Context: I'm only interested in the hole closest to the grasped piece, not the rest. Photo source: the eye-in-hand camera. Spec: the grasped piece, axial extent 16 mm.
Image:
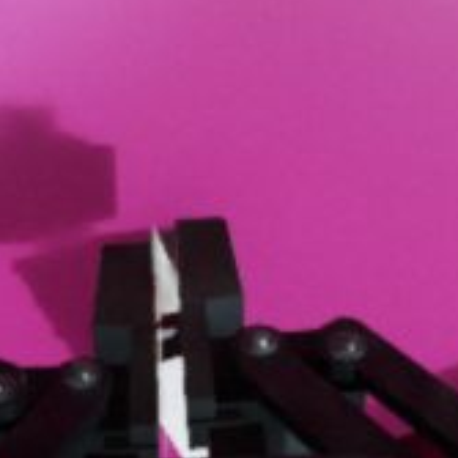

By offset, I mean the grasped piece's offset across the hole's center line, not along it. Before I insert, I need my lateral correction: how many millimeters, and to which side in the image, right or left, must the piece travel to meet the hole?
2.6 mm, left
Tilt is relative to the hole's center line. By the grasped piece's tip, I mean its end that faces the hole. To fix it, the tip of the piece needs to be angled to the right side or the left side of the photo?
It needs to be angled to the right side.
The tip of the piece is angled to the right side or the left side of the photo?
It is angled to the left side.
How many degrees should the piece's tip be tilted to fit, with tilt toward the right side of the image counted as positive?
15.1°
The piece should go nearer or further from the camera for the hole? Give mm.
Further, 2.2 mm.
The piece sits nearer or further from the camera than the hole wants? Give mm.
Nearer, 2.2 mm.
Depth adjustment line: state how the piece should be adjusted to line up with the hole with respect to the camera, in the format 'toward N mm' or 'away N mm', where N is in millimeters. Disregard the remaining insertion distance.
away 2.2 mm
